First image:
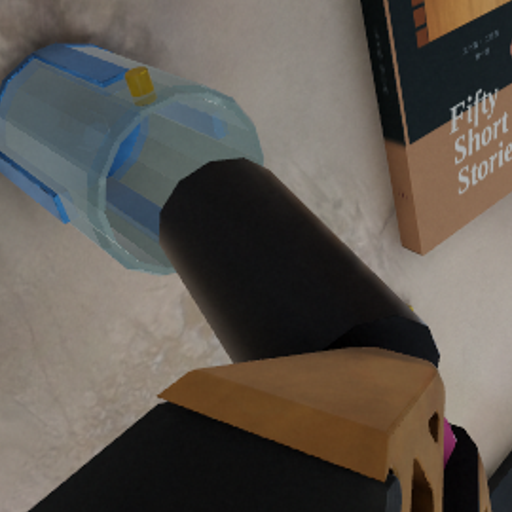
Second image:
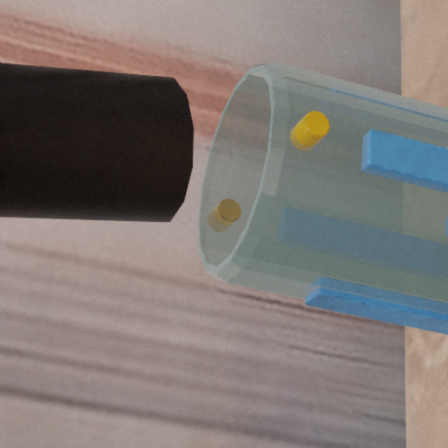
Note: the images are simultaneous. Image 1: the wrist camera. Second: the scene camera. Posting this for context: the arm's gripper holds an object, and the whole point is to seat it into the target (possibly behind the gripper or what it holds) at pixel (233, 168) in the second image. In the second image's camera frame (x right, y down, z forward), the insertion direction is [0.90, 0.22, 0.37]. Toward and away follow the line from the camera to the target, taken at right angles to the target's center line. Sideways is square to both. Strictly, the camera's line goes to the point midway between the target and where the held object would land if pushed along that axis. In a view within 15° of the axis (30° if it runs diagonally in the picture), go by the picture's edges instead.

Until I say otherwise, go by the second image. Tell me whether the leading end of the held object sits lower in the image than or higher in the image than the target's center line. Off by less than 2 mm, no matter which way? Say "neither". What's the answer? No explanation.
neither

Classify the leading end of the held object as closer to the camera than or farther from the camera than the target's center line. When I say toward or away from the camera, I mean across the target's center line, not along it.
closer

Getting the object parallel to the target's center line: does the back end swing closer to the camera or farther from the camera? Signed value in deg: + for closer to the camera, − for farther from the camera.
-9

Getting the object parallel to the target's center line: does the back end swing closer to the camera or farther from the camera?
farther

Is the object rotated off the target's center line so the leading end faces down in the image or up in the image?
up

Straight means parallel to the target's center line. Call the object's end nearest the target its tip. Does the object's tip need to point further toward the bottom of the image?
Yes
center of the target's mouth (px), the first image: (187, 184)
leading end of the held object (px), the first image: (222, 217)
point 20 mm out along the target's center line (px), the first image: (228, 207)
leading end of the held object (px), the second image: (165, 150)
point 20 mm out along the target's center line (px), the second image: (150, 148)
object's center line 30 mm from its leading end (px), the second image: (34, 143)
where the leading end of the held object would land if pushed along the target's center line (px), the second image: (238, 168)
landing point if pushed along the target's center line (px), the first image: (186, 197)
